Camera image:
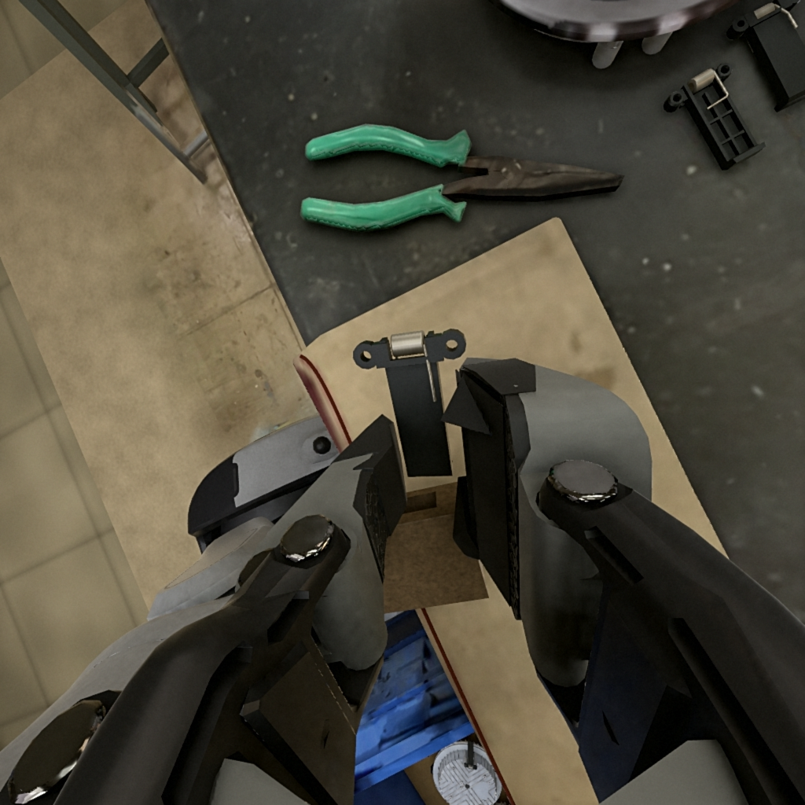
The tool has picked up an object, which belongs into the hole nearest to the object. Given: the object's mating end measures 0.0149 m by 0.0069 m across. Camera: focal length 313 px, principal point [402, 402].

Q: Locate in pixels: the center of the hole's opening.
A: [414, 503]
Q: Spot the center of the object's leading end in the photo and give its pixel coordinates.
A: [431, 473]
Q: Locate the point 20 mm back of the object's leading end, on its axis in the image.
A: [422, 422]
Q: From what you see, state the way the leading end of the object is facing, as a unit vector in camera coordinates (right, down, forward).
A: [0.18, 0.89, 0.41]
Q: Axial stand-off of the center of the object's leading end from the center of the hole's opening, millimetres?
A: 15.2 mm
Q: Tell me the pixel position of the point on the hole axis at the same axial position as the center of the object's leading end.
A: [402, 470]
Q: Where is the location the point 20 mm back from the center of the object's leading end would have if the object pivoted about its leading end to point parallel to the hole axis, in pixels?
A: [415, 422]
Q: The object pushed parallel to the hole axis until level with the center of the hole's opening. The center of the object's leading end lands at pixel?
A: [442, 508]
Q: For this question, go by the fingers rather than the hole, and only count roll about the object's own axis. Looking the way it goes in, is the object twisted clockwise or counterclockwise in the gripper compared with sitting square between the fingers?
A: It's twisted clockwise in the gripper.
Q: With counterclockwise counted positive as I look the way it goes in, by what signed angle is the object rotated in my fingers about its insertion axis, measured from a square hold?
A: -9°
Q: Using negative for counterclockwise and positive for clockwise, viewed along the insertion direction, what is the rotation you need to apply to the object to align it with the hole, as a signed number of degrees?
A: -8°
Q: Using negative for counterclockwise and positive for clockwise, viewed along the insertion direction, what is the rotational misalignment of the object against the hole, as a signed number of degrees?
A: +8°
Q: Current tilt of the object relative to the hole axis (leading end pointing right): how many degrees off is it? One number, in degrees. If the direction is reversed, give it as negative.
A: -6
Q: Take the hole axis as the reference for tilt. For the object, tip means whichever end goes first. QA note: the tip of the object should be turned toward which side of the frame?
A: Right
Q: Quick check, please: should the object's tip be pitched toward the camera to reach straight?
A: Yes
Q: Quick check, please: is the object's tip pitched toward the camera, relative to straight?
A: No
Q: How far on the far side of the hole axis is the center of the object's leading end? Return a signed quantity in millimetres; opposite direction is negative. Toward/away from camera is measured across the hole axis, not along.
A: -7.6
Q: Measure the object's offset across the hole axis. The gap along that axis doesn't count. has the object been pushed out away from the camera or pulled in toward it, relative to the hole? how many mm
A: pulled in toward the camera, 7.6 mm
